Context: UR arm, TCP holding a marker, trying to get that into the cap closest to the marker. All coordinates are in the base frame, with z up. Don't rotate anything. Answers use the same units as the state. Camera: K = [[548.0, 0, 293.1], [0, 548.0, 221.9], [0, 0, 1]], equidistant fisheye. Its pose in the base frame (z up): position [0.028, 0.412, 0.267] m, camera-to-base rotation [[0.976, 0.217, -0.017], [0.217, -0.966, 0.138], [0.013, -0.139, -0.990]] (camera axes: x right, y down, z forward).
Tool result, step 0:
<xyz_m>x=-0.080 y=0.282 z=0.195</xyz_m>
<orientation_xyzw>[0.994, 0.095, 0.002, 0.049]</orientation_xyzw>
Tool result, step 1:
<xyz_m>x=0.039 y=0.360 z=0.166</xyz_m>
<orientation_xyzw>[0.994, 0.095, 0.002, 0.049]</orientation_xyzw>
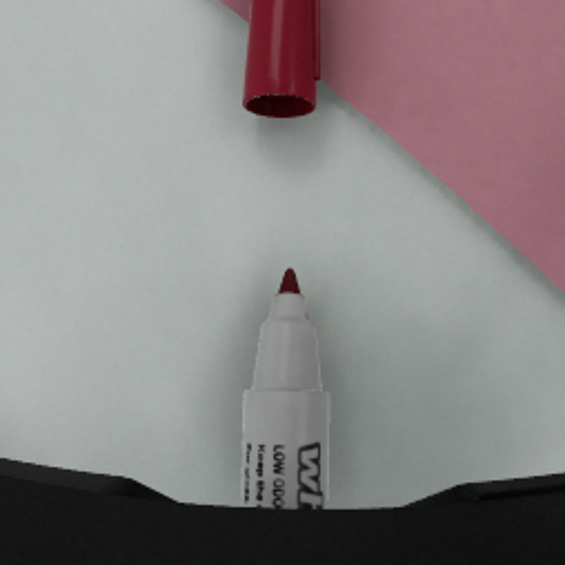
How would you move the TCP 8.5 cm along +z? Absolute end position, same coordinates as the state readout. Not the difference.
x=0.039 y=0.360 z=0.251
